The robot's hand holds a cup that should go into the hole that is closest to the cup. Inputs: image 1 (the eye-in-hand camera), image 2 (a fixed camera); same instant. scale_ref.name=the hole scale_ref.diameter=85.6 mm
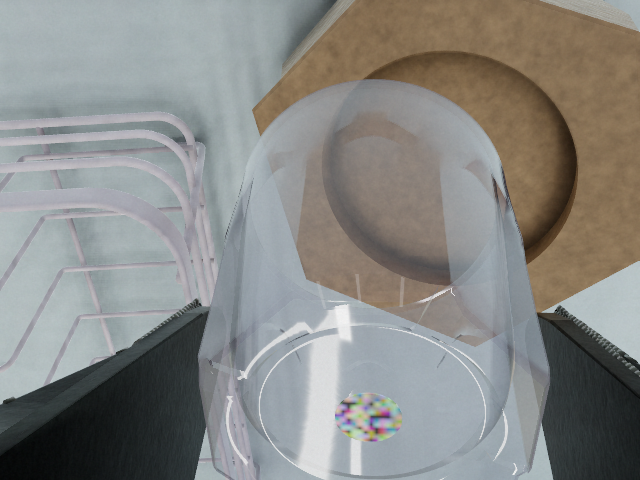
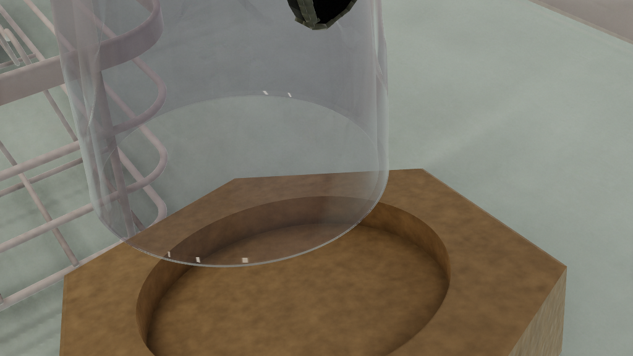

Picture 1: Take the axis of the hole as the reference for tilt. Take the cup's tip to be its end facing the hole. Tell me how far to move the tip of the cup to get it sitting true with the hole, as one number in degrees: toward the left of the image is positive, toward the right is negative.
-13°
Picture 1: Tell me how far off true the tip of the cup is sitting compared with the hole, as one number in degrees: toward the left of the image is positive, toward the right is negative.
13°
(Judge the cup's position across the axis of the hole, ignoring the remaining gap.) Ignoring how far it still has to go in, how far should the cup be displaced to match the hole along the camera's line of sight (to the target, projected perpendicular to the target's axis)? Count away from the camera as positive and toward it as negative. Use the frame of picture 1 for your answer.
-6.1 mm
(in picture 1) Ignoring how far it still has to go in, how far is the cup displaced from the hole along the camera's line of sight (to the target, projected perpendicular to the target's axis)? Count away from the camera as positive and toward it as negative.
+6.1 mm
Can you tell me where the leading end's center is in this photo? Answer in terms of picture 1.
(372, 207)
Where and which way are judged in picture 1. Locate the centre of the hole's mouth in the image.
(441, 179)
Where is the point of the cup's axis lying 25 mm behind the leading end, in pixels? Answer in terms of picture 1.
(371, 248)
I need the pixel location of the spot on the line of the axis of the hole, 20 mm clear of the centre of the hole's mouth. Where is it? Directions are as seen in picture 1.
(432, 204)
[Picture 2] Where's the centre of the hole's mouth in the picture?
(292, 269)
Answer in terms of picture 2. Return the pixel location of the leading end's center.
(242, 165)
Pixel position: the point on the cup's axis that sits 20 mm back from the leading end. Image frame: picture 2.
(236, 102)
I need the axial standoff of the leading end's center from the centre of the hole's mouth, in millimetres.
26.8
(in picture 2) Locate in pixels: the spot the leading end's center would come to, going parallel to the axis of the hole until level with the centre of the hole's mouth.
(259, 246)
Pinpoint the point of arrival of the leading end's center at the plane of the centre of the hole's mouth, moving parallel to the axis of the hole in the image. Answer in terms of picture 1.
(390, 174)
